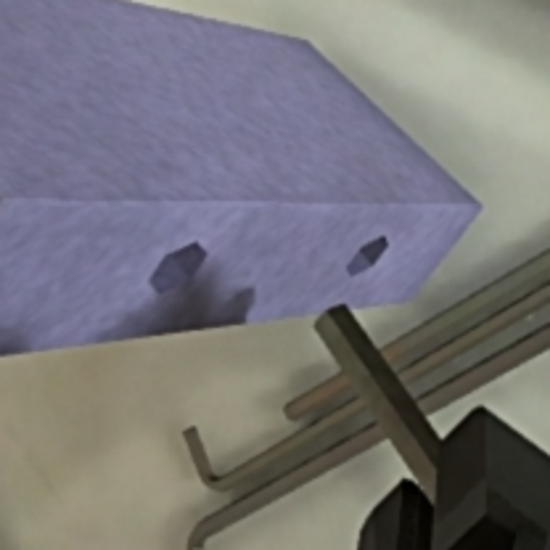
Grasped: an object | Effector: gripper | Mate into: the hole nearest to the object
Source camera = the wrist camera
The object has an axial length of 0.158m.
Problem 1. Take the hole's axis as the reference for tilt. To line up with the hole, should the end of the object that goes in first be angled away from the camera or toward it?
toward
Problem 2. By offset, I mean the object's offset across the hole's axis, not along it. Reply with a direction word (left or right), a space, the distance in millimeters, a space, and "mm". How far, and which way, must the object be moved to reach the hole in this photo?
left 9.6 mm
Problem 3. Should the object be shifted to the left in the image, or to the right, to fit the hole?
It should be shifted to the left.
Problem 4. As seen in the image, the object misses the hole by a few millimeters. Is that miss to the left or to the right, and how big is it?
To the right, 9.6 mm
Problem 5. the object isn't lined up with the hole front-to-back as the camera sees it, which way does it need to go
forward, toward the camera
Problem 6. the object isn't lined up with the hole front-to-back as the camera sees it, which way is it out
back, away from the camera
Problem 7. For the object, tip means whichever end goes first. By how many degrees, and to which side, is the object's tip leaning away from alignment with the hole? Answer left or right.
6.4 degrees, right
